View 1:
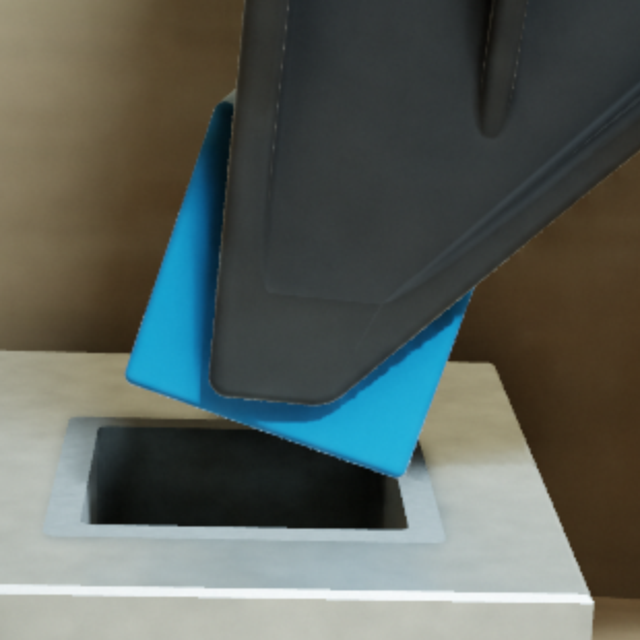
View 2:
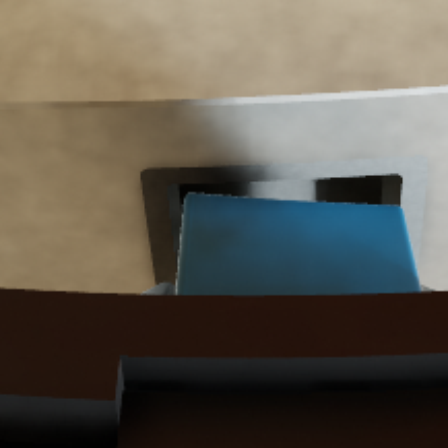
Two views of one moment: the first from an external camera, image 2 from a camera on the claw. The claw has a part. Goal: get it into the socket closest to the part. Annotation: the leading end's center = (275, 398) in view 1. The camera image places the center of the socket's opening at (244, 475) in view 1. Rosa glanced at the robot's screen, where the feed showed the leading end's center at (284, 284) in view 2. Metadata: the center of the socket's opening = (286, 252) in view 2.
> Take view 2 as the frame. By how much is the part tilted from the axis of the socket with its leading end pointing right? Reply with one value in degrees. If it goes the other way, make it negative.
0
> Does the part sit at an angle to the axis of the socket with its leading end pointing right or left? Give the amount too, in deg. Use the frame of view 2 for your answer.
0 deg
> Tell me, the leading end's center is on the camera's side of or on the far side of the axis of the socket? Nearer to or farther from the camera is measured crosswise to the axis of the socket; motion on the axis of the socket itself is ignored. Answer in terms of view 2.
camera's side
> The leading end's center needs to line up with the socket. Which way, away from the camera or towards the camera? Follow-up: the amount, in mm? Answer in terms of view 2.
3.0 mm away
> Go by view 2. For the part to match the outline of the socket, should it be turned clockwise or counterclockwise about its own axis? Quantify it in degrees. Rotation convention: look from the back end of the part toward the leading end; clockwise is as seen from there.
7 deg counterclockwise
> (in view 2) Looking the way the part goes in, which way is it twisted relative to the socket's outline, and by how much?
Clockwise, 7°
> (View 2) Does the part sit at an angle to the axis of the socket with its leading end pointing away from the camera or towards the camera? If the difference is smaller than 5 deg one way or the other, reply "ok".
away
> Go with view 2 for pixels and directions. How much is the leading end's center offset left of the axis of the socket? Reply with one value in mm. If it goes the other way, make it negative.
0.6
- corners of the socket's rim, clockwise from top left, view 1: (98, 425), (387, 432), (409, 530), (79, 524)
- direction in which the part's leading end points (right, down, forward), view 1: [-0.34, 0.92, 0.21]
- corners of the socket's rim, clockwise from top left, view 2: (166, 184), (403, 173), (392, 309), (182, 319)
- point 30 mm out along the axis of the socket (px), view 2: (298, 423)
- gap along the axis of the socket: 8.3 mm
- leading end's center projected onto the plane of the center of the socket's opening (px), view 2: (281, 240)
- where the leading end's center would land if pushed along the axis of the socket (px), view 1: (273, 473)
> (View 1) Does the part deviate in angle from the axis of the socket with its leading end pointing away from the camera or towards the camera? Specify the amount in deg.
1 deg towards
